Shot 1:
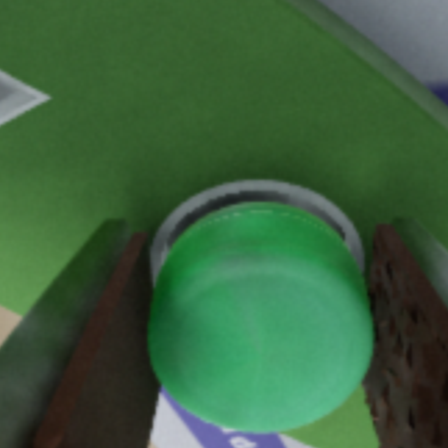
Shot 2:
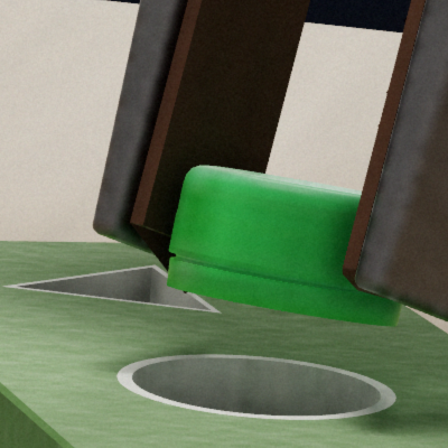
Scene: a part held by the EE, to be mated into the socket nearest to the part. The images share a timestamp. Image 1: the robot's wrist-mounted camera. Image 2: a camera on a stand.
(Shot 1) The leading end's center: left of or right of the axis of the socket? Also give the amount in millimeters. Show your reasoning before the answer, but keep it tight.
Leading end at (259, 293), socket at (256, 270)
Gap along the axis ≈ 9.8 mm
Pushed straight in, it lands at (258, 251)
Its miss has a component of 1.9 px right
Scale that way ≈ 6.31 px/mm
Offset = 1.9 / 6.31 = 0.3 mm
Final answer: 0.3 mm right
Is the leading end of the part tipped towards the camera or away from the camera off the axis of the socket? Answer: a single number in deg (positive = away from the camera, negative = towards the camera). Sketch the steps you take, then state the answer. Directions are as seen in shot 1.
Leading end at (259, 293)
10 mm back along its center line: (260, 332)
If it were straight, that would be at (261, 342)
The difference has a component of 9.5 px towards the camera
At about 5.18 px/mm, that's 9.5 / 5.18 = 1.8 mm
Its back end leans asin(1.8 / 10) = 10° that way, so its leading end points away from the camera
Final answer: 10
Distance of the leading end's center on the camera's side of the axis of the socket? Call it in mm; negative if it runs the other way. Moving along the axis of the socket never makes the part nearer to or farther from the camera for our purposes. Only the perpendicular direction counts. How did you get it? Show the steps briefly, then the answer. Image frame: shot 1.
Shot 1: leading end at (259, 293), socket at (256, 270)
Shot 2: leading end at (282, 305), socket at (256, 386)
Let g be the gap along the axis, d the offset away from shot 1's camera, and s the offset to the right in shot 1
s ≈ 0.3 mm
In shot 1 it looks 3.2 mm out along the axis: 0.64 g + 0.77 d = 3.2
In shot 2 it looks 10.2 mm out along the axis: 0.98 g - 0.19 d - 0.12 s = 10.2
Solving: g = 9.7 mm, d = -3.9 mm
Final answer: 3.9
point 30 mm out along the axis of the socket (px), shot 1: (261, 420)
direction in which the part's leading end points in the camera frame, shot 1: [0.02, -0.62, 0.79]
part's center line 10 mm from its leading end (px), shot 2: (296, 225)
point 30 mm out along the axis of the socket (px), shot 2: (275, 148)
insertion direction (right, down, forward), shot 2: [-0.08, 0.98, 0.16]
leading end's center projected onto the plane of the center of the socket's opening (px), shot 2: (275, 382)
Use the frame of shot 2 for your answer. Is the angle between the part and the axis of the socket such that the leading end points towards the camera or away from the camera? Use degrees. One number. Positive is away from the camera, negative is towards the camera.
-9
